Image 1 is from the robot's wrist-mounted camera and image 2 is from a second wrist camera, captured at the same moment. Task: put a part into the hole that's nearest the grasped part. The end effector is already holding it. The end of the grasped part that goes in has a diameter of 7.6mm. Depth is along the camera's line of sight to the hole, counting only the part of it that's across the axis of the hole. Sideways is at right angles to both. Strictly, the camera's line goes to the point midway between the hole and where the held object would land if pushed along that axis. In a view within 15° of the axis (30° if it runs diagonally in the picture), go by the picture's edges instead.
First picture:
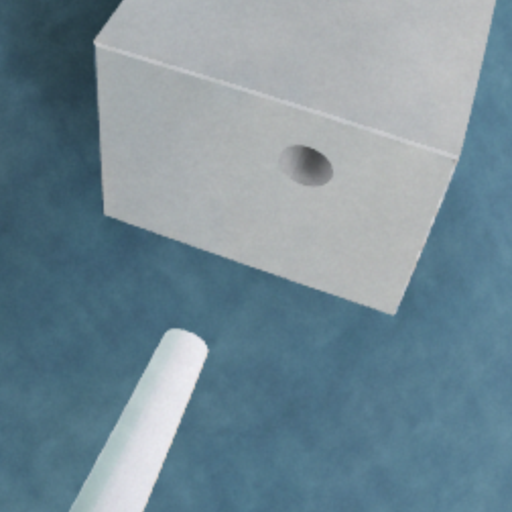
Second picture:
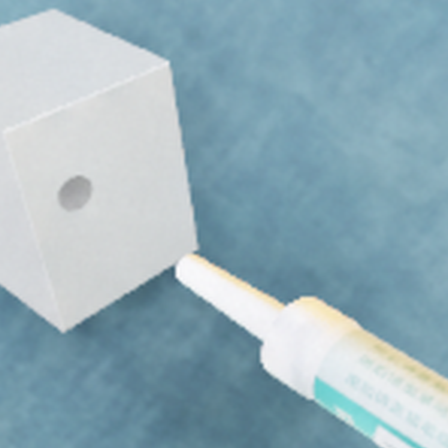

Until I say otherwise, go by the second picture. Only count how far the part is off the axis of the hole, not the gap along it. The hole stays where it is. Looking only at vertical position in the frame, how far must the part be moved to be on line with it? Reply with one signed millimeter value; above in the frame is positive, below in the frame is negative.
+1 mm
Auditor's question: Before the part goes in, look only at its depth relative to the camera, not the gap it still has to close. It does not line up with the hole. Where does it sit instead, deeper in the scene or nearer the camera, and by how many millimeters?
Deeper in the scene, 6 mm
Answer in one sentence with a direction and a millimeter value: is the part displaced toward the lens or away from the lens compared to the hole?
It is displaced 6 mm away from the lens.
